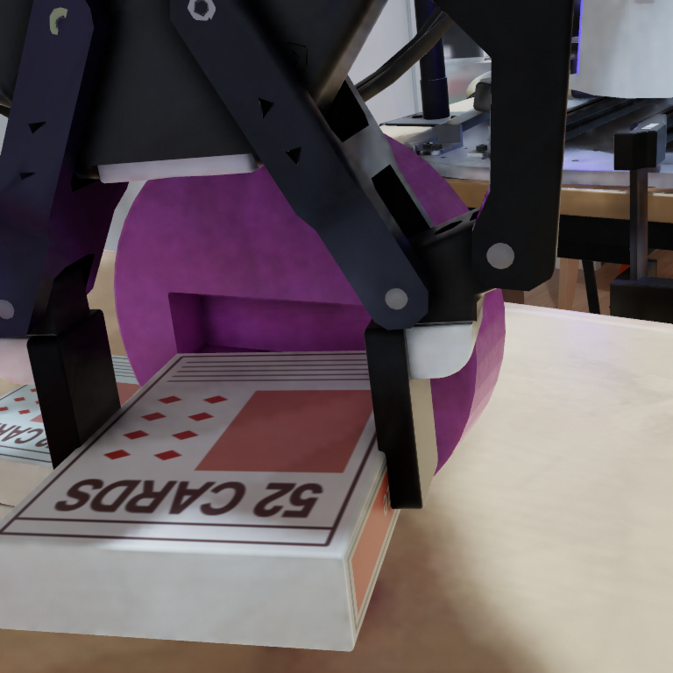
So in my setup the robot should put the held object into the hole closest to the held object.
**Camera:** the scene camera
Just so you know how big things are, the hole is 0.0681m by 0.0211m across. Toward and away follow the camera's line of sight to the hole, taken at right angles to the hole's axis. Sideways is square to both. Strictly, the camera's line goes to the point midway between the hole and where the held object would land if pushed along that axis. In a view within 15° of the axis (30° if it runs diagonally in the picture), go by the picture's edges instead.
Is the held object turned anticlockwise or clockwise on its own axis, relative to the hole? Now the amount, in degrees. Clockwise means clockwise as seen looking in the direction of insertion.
Anticlockwise, 1 deg

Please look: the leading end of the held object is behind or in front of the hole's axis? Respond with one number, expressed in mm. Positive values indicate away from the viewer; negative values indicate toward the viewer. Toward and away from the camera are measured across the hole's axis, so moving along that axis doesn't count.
-4.8

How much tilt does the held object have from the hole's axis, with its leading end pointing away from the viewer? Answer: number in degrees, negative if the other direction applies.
11

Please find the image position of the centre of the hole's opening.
[278, 337]

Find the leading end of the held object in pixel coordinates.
[301, 384]

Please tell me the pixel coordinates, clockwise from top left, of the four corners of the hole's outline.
[167, 291], [394, 307], [400, 386], [179, 362]

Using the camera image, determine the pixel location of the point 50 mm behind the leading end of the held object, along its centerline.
[236, 480]

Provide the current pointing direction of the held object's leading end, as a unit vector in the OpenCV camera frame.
[0.23, -0.35, 0.91]

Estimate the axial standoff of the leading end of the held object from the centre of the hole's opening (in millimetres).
10.8 mm

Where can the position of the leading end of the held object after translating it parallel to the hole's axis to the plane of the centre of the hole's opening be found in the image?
[321, 367]
